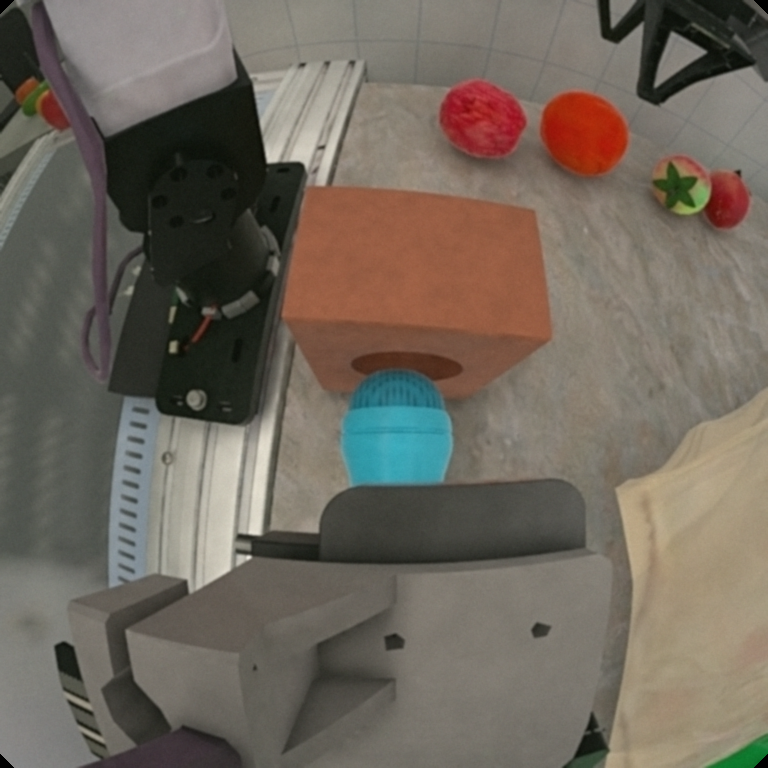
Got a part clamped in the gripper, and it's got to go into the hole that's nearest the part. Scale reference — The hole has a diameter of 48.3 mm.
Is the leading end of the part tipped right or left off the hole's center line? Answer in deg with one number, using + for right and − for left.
-3.1

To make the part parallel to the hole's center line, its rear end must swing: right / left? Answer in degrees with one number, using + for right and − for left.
-3.1

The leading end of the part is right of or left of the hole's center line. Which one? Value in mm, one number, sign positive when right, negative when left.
-4.4

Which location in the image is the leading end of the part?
[396, 371]

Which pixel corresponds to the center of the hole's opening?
[406, 368]

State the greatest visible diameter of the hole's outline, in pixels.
113 px

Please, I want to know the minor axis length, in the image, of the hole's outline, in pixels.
30 px

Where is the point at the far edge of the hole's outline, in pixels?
[405, 381]

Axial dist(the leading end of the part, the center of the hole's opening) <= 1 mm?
yes

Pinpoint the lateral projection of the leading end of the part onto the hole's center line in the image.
[406, 369]

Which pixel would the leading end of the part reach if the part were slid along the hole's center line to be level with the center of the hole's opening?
[396, 370]
